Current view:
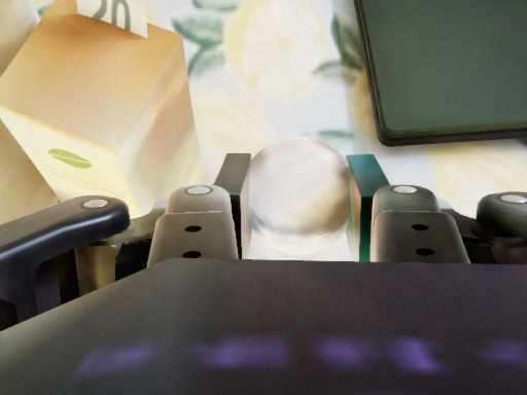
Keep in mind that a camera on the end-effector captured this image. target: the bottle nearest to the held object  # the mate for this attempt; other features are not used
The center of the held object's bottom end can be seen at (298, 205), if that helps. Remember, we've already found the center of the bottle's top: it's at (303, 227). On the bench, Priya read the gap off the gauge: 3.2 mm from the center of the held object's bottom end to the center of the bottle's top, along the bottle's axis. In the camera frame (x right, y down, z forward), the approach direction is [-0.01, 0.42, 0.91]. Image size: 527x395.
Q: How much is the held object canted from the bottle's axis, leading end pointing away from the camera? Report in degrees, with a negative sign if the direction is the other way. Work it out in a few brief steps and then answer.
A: Leading end at (298, 205)
10 mm back along its center line: (299, 192)
If it were straight, that would be at (301, 189)
The difference has a component of 2.8 px closer to the camera
At about 3.56 px/mm, that's 2.8 / 3.56 = 0.8 mm
Its back end leans asin(0.8 / 10) = 5° that way, so its leading end points farther from the camera
=> 5
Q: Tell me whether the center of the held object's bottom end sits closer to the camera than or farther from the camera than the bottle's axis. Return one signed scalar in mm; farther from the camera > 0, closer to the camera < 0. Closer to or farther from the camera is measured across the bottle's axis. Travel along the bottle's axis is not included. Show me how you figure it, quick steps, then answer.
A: Leading end at (298, 205), bottle at (303, 227)
Gap along the axis ≈ 3.2 mm
Pushed straight on, it lands at (297, 210)
Its miss has a component of 15.8 px farther from the camera
Scale that way ≈ 3.39 px/mm
Offset = 15.8 / 3.39 = 4.7 mm
=> 4.7
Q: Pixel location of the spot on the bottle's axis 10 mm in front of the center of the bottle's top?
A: (306, 212)
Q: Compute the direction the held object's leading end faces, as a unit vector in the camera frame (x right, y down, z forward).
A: [0.04, 0.36, 0.93]
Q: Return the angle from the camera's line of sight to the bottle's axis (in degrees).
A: 23
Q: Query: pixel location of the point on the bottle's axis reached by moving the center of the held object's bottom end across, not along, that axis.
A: (304, 223)
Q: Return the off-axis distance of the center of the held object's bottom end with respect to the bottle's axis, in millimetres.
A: 5.2
